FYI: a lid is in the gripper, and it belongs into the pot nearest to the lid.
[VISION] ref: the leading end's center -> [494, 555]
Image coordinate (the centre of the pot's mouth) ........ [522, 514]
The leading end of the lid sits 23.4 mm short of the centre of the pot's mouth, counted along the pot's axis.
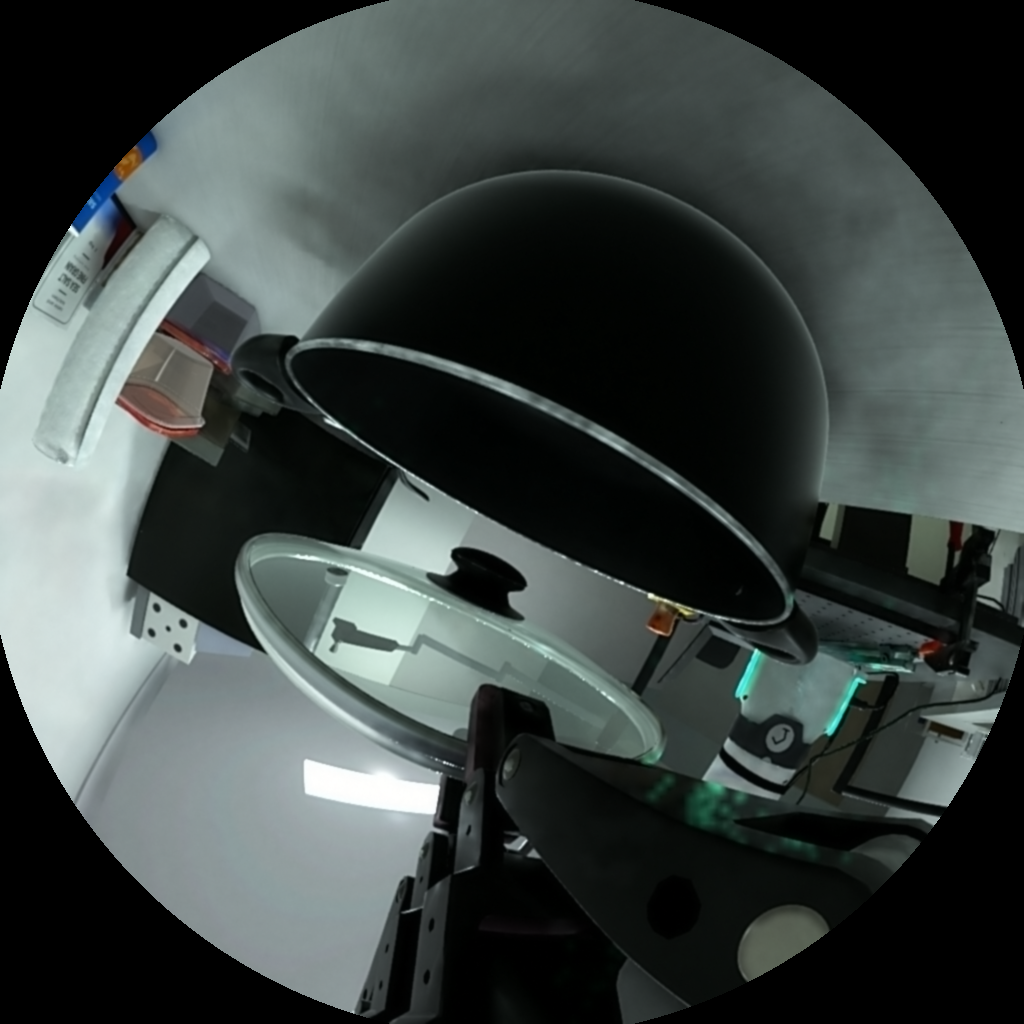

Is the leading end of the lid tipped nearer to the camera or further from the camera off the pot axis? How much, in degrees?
0°
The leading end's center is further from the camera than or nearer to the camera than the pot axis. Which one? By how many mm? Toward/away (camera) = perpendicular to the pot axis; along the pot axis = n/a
Unclear from this view: somewhere between 26 mm further and 42 mm further. I'd look again from closer, or from another side.
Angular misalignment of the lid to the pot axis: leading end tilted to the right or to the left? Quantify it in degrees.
2° left
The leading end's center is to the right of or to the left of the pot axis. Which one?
left
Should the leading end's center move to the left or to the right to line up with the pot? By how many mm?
3 mm right
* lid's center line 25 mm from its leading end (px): [475, 595]
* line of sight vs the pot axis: 83°
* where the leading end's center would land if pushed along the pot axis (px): [514, 518]
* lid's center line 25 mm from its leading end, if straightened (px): [474, 594]
